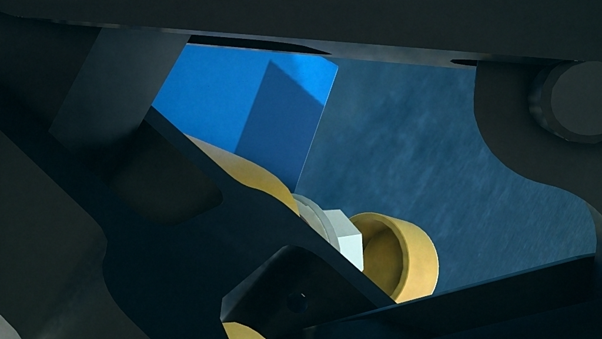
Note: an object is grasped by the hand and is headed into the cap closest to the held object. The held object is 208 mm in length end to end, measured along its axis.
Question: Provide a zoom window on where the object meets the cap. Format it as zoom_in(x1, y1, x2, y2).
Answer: zoom_in(290, 169, 460, 339)
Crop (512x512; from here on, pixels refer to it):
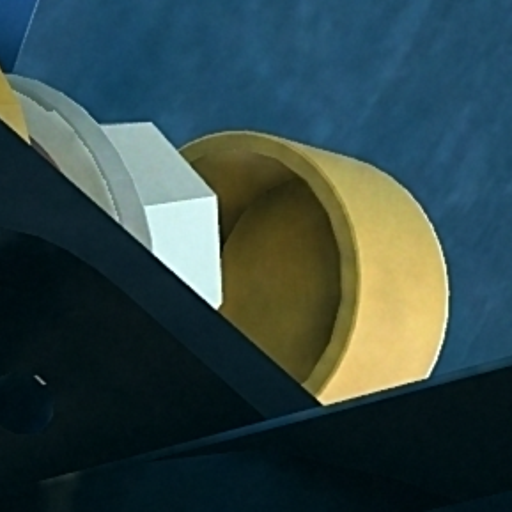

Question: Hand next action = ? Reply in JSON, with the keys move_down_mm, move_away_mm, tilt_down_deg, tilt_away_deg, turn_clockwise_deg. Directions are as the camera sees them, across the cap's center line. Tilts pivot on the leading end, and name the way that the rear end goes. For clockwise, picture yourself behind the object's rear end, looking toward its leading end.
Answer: {"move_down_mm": 1.6, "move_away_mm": -3.7, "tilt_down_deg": -12, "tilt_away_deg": 3, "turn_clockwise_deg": 0}
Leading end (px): (116, 246)
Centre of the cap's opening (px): (225, 282)
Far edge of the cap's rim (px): (121, 264)
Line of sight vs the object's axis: 37 degrees
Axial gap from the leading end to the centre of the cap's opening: 13.1 mm
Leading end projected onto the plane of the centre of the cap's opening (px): (197, 260)
